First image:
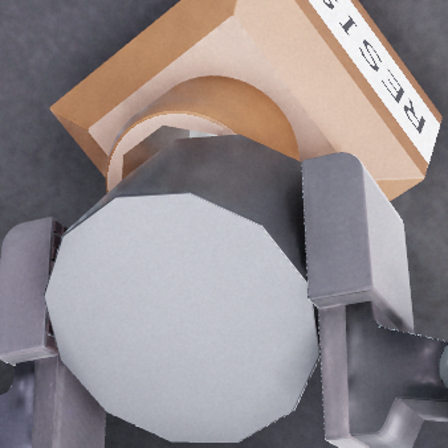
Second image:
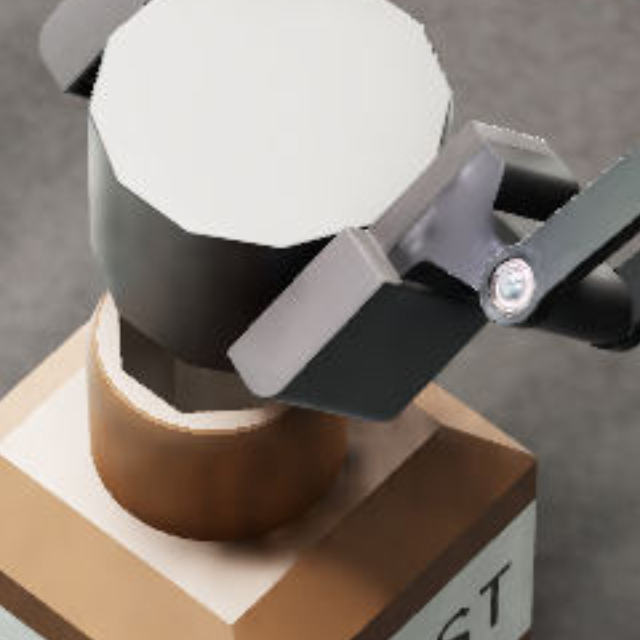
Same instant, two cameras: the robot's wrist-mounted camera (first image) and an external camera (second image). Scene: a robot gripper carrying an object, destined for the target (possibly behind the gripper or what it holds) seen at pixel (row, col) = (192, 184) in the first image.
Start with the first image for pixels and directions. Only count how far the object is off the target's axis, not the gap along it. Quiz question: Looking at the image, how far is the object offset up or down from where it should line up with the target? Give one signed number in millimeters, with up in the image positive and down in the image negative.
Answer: -6.8 mm
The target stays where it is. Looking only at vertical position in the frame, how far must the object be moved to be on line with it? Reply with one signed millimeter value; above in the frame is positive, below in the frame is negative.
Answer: +6.8 mm
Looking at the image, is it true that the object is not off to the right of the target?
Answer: No
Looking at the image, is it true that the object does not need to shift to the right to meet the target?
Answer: Yes
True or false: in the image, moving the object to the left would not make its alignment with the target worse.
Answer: True
